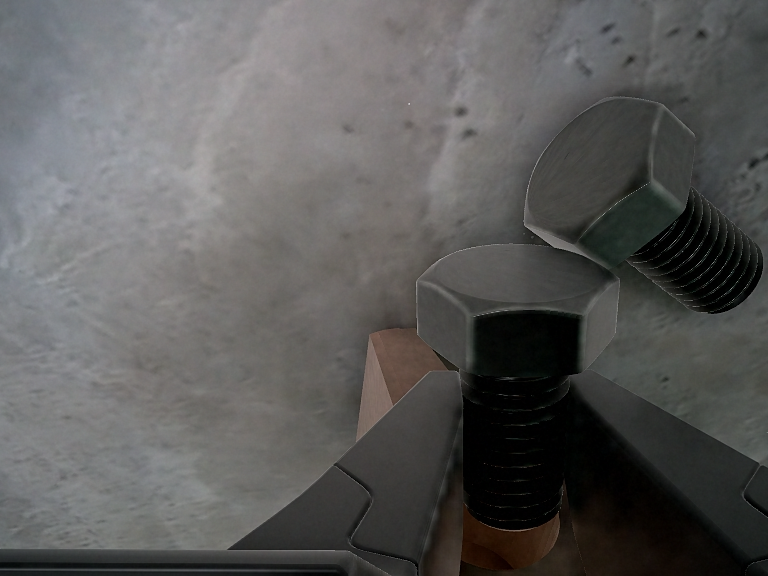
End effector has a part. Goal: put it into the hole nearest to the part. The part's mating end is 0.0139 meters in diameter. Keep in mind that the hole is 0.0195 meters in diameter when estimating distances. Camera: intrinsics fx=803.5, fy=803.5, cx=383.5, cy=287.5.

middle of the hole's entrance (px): [489, 508]
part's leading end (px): [511, 503]
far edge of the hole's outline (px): [504, 459]
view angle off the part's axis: 53°
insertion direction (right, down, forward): [-0.11, 0.80, 0.58]
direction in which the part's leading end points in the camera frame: [0.03, 0.93, 0.37]
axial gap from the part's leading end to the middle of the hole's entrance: 1.9 mm
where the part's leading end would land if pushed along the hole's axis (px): [508, 512]
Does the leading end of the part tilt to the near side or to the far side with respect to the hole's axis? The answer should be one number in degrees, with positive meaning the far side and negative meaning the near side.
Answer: -11
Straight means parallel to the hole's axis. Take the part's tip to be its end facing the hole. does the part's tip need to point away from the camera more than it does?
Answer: yes
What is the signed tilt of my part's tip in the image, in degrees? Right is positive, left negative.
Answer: 12°
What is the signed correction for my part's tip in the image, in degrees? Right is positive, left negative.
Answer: -12°
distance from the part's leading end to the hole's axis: 2.7 mm
